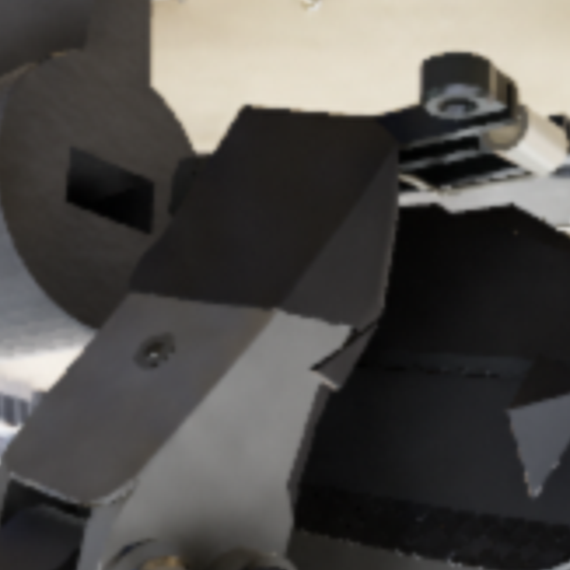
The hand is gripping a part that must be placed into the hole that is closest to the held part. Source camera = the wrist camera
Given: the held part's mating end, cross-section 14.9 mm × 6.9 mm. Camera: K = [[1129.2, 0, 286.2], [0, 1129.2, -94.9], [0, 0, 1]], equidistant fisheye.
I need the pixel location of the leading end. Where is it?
(209, 203)

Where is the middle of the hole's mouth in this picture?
(111, 191)

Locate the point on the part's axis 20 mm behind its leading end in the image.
(333, 179)

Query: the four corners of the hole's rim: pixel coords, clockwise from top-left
(70, 145), (154, 181), (151, 235), (65, 201)

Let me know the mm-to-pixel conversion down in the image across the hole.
7.1

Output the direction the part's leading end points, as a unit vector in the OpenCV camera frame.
[-0.77, 0.30, 0.57]

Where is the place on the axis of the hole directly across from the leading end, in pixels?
(210, 159)

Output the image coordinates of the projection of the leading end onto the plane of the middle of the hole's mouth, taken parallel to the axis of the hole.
(109, 232)

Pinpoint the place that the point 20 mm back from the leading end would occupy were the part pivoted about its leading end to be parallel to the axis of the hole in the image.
(335, 164)

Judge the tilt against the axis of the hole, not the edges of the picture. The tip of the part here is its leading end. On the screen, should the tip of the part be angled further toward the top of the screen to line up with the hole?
No

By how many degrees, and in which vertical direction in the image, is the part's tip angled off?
5° up

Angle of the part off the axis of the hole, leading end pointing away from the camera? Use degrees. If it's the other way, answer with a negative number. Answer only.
4

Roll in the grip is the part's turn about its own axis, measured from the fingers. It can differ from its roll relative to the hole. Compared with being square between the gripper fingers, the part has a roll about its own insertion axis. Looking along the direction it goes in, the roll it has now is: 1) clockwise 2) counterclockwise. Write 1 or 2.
2

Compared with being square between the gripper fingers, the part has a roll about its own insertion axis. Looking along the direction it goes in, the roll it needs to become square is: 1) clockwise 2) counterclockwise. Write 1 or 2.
1

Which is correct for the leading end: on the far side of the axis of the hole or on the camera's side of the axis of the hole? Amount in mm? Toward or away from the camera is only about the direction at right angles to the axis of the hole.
2.8 mm to the camera's side

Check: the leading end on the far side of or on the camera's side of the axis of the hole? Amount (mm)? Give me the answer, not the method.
2.8 mm to the camera's side

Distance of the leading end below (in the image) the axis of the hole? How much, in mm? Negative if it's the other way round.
5.4

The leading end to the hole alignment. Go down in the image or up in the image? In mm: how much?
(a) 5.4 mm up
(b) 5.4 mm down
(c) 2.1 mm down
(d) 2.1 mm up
a
